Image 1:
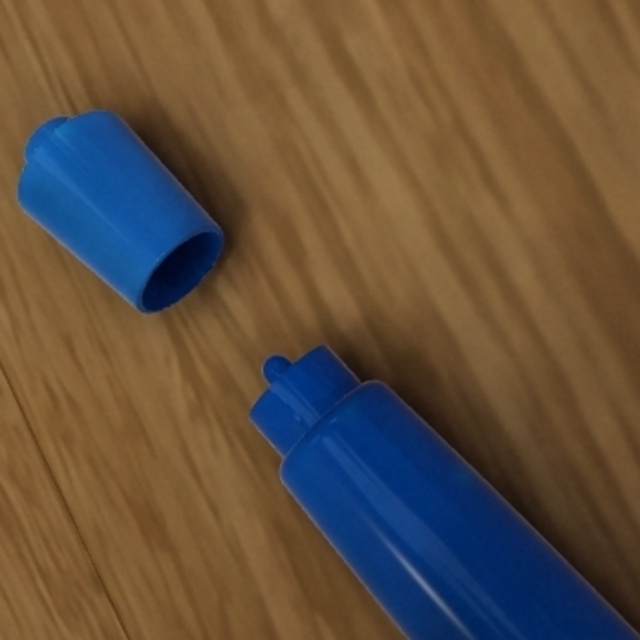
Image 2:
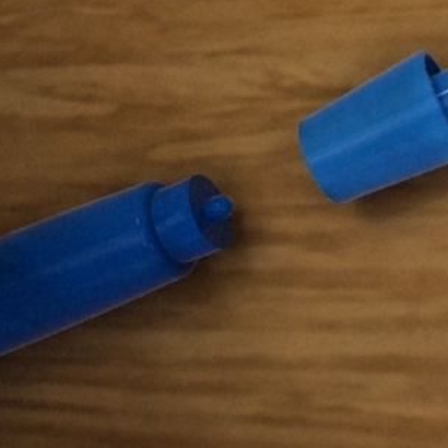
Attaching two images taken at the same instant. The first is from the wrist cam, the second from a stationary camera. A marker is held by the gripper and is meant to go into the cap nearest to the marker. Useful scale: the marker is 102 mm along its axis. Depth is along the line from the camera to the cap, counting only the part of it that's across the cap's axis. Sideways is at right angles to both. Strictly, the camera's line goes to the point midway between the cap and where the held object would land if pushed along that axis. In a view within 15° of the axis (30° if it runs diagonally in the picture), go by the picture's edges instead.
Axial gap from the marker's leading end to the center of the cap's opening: 15.5 mm

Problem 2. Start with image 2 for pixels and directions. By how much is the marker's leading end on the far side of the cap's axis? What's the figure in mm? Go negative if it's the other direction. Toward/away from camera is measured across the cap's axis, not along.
-0.1

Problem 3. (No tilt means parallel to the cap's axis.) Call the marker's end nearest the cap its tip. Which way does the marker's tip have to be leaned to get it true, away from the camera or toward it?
Away

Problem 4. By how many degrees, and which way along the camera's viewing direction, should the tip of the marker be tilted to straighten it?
2° away from the camera
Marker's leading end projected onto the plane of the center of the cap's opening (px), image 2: (319, 160)
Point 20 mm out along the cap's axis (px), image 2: (207, 216)
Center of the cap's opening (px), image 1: (182, 271)
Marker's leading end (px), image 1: (267, 358)
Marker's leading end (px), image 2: (231, 202)
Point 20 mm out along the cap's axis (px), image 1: (295, 383)

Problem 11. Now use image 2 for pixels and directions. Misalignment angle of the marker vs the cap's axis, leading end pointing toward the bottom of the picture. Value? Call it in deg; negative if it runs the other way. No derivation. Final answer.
+3

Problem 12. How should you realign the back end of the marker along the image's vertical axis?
Tilt it down
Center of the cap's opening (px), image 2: (320, 162)
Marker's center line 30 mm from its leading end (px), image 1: (454, 564)
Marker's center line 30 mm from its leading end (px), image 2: (64, 270)
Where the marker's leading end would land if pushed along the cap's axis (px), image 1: (180, 273)
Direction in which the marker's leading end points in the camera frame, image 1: [-0.66, -0.67, 0.33]

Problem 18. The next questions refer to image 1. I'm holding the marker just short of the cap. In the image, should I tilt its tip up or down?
Down

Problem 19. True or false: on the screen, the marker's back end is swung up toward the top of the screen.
False
